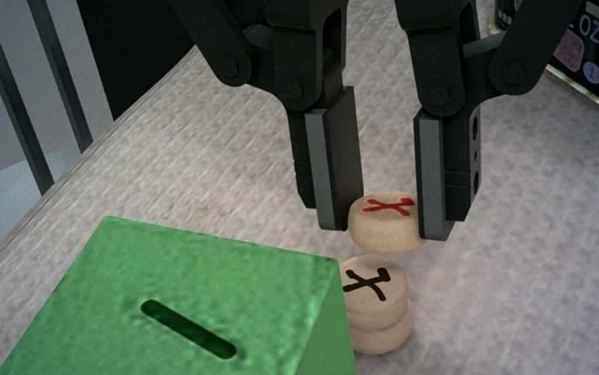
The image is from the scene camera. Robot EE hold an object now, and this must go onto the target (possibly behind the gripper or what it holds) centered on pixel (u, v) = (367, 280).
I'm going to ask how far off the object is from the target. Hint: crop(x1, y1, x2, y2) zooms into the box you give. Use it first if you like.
crop(300, 165, 510, 375)
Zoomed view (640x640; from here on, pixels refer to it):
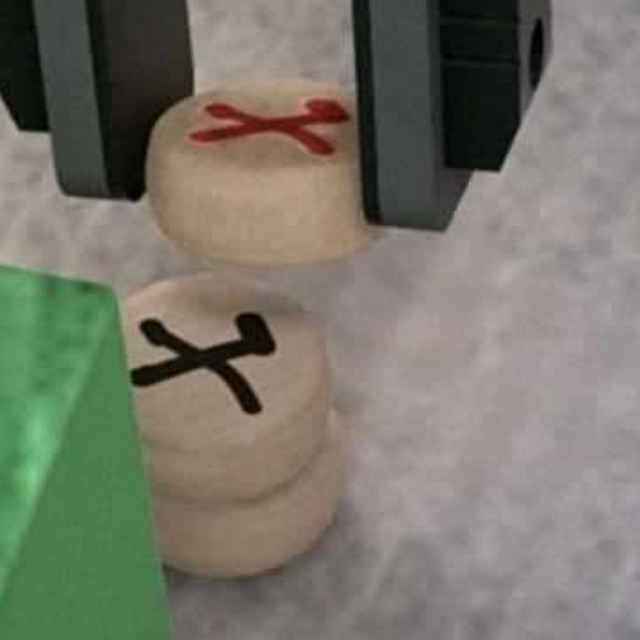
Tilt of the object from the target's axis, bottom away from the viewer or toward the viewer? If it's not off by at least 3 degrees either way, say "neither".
toward
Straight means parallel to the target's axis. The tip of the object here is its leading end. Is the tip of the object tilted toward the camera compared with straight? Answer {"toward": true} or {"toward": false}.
{"toward": true}
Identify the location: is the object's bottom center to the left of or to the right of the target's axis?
right
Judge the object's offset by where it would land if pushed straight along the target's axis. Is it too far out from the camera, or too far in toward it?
Too far out from the camera, 2 mm.
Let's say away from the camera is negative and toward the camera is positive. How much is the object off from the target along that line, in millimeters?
-2 mm
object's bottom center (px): [278, 219]
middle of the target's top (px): [205, 352]
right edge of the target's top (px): [324, 344]
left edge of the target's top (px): [87, 360]
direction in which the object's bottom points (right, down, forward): [0.08, 0.93, 0.36]
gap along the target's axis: 16 mm
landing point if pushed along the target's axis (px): [285, 334]
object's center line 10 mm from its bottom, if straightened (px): [273, 143]
